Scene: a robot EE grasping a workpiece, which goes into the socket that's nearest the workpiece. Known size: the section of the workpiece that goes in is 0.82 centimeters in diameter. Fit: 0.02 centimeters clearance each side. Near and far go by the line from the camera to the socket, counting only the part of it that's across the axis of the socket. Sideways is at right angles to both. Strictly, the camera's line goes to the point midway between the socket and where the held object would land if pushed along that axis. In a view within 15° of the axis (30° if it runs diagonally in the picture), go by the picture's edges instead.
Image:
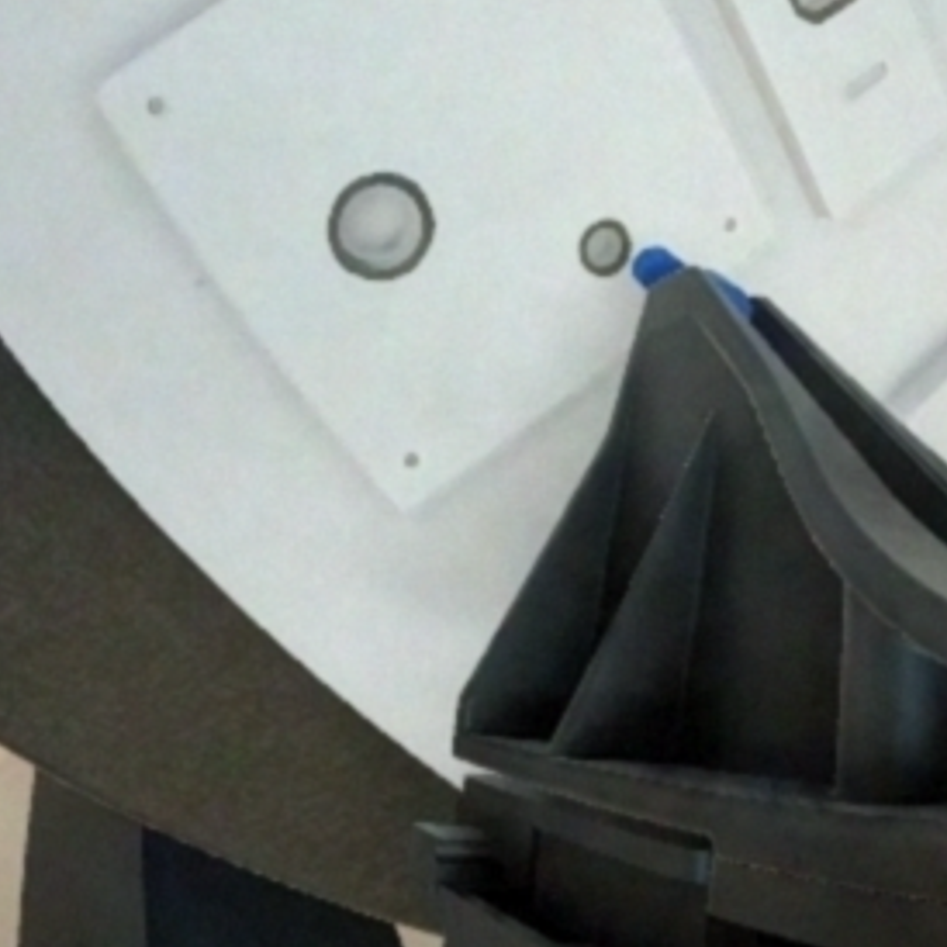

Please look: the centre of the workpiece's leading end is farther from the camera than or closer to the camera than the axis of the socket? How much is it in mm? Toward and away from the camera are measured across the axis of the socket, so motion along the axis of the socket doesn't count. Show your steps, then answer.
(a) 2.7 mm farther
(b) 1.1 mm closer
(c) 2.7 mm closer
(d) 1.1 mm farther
Leading end at (651, 265), socket at (605, 248)
Gap along the axis ≈ 26.5 mm
Pushed straight in, it lands at (597, 238)
Its miss has a component of 11.3 px closer to the camera
Scale that way ≈ 4.13 px/mm
Offset = 11.3 / 4.13 = 2.7 mm
Final answer: c
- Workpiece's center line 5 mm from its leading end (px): (661, 274)
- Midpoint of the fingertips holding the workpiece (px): (707, 289)
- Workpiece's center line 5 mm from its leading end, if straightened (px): (663, 271)
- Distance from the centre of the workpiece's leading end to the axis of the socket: 3.0 mm
